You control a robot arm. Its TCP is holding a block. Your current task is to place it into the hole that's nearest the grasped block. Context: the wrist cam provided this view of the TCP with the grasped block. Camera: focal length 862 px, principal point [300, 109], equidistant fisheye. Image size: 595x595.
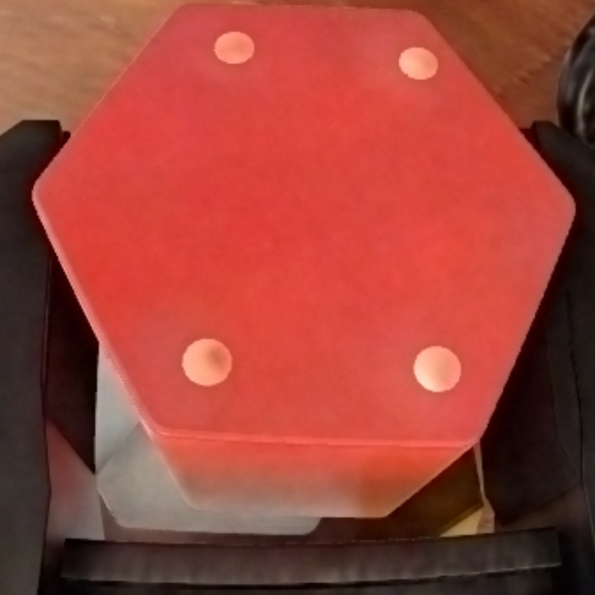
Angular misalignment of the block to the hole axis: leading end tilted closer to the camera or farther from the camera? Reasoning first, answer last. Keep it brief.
If it were straight, the block would be seen about 35° from end-on
It's seen about 17° from end-on
Its back end leans 35 - 17 = 18° closer to the camera, so its leading end points farther from the camera
Answer: farther

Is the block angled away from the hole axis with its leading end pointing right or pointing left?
left

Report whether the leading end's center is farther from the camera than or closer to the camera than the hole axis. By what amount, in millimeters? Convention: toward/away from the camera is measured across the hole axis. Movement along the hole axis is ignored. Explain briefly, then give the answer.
Leading end at [287, 358], hole at [218, 395]
Gap along the axis ≈ 8.5 mm
Pushed straight in, it lands at [291, 397]
Its miss has a component of 13.5 px closer to the camera
Scale that way ≈ 6.73 px/mm
Offset = 13.5 / 6.73 = 2.0 mm
Answer: closer, 2.0 mm

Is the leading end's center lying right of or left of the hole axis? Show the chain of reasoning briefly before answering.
Leading end at [287, 358], hole at [218, 395]
Gap along the axis ≈ 8.5 mm
Pushed straight in, it lands at [291, 397]
Its miss has a component of 71.8 px right
Scale that way ≈ 8.13 px/mm
Offset = 71.8 / 8.13 = 8.8 mm
Answer: right
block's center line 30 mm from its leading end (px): [302, 252]
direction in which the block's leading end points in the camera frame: [-0.06, 0.56, 0.83]
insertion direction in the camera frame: [0.05, 0.78, 0.62]
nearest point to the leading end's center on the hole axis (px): [209, 356]
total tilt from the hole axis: 19°
